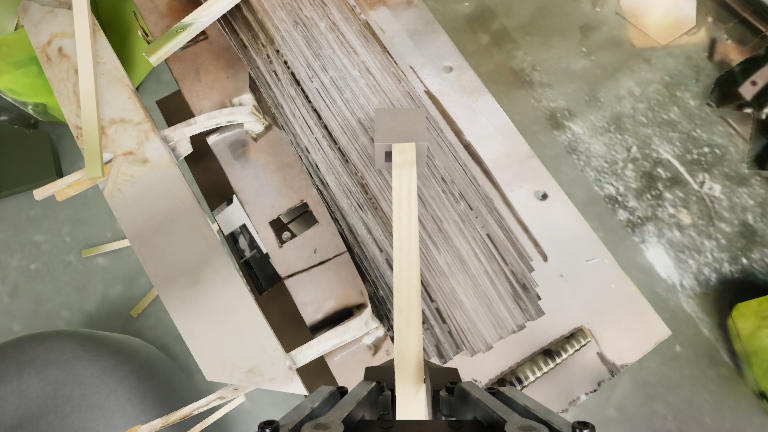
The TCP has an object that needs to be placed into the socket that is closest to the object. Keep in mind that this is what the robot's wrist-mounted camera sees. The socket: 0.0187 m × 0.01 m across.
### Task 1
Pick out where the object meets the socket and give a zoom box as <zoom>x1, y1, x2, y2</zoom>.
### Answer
<zoom>330, 130, 450, 250</zoom>
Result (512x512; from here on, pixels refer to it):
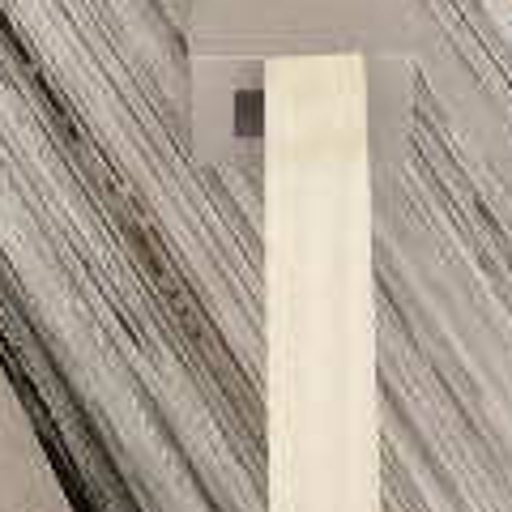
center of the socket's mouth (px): [293, 114]
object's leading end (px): [314, 67]
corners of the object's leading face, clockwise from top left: [262, 59], [363, 51], [366, 75], [267, 82]
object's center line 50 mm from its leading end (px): [320, 377]
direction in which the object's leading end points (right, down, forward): [0.00, -0.90, 0.43]
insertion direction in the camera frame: [0.00, -0.79, 0.61]
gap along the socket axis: 2.9 mm
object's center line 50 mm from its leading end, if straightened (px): [324, 334]
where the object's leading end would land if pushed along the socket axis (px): [314, 53]
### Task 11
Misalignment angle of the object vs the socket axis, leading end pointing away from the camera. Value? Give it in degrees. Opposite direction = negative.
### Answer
-12.5
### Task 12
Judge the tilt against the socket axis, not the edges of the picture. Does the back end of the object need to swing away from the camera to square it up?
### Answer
No
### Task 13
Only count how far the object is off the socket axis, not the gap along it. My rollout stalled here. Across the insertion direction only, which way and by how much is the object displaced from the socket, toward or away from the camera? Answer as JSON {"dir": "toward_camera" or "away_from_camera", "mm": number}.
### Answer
{"dir": "toward_camera", "mm": 12.2}
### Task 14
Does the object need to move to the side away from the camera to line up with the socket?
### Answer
Yes
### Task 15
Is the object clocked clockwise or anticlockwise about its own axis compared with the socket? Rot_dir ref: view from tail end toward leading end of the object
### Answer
anticlockwise
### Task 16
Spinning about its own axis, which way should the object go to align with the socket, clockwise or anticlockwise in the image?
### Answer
It should go clockwise.
